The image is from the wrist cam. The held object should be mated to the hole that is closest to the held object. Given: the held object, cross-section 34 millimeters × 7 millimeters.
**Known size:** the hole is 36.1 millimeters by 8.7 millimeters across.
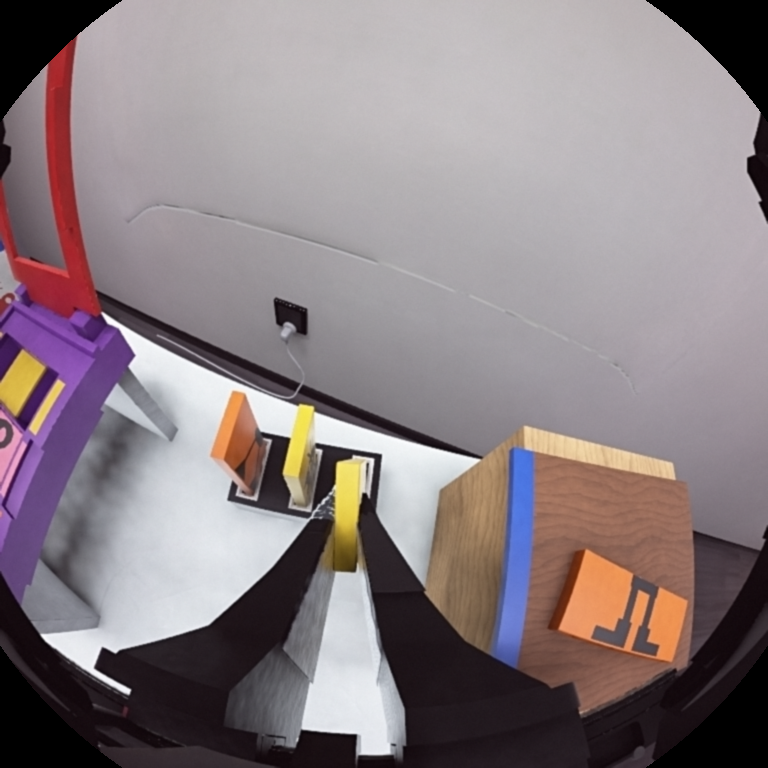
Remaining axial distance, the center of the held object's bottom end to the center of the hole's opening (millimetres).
Unclear when looking along the axis: about 6 to 27 mm. A look from the side would help.

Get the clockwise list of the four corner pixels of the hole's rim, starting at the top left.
(355, 458), (371, 460), (364, 518), (347, 515)

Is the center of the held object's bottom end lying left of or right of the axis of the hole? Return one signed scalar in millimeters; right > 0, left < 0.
-1.7

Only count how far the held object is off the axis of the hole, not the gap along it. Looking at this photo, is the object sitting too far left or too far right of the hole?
It's sitting too far left.

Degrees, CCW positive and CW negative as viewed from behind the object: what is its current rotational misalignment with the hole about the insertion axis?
5°

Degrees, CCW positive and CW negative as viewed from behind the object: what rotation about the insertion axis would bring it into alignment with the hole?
-5°

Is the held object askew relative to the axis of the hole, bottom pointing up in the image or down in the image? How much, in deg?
up, 20°

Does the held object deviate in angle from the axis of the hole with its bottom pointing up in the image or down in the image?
up

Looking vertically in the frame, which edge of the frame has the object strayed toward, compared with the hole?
The bottom edge

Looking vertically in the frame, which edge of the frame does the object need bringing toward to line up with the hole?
The top edge

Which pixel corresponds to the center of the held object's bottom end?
(359, 487)

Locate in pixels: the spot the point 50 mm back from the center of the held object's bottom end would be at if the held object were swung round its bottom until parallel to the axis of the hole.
(371, 461)

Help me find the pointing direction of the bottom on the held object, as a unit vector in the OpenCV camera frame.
[-0.03, 0.22, 0.98]

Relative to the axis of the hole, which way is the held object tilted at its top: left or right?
left

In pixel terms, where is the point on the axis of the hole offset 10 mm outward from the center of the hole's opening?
(361, 483)

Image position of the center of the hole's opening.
(359, 487)

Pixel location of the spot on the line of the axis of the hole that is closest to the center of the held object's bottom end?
(362, 481)

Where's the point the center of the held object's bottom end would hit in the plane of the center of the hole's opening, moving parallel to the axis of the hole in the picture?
(356, 493)
